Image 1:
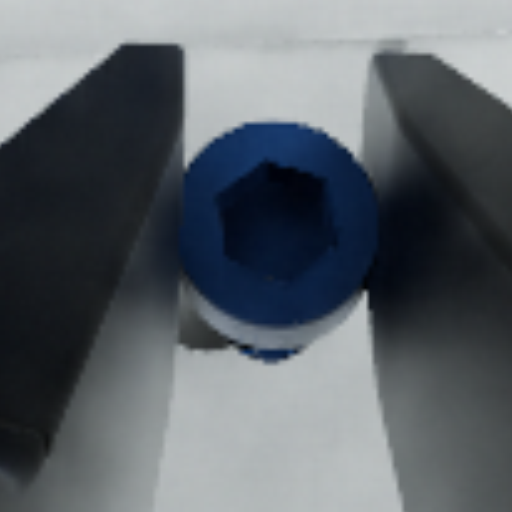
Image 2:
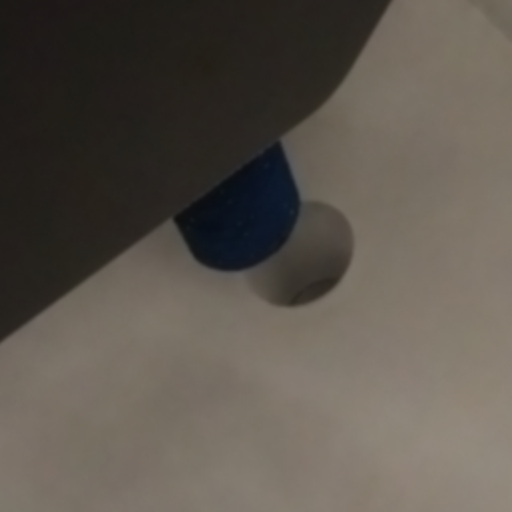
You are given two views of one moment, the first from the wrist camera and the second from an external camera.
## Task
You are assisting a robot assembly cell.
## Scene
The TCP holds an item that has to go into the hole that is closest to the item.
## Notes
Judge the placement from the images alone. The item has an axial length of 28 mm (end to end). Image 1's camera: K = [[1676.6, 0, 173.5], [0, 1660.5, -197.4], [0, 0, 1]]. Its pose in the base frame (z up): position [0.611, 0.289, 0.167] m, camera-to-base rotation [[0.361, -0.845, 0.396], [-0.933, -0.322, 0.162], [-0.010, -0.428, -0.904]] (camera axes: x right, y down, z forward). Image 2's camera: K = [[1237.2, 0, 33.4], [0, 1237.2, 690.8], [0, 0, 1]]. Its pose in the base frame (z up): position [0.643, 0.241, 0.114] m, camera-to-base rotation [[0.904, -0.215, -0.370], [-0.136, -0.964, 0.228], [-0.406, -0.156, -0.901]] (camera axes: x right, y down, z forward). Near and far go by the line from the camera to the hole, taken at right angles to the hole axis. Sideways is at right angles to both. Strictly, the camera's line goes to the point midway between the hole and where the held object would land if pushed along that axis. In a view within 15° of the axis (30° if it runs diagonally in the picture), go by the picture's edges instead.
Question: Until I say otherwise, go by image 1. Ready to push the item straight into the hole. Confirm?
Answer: No. Move the item 4.6 mm left and 3.2 mm up in the image. Then slide it straight in.
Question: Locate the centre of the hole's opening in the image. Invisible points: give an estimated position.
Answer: (204, 297)
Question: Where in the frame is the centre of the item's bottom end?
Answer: (268, 306)
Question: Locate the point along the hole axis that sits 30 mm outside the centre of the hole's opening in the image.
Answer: (207, 228)
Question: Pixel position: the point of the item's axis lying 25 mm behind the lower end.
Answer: (274, 231)
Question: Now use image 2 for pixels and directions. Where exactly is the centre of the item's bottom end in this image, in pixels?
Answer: (241, 217)
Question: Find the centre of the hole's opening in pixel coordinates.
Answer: (296, 252)
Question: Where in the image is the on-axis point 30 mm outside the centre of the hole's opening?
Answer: (188, 12)
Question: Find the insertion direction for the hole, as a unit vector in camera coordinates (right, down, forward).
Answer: [0.41, 0.16, 0.90]
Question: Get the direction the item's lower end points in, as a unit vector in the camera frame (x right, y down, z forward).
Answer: [0.39, 0.19, 0.90]
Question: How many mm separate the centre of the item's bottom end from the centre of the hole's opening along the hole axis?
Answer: 16.2 mm
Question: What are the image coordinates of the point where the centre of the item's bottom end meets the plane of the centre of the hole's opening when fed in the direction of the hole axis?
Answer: (293, 318)
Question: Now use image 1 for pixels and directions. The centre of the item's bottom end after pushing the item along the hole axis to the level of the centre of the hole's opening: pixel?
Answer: (260, 336)
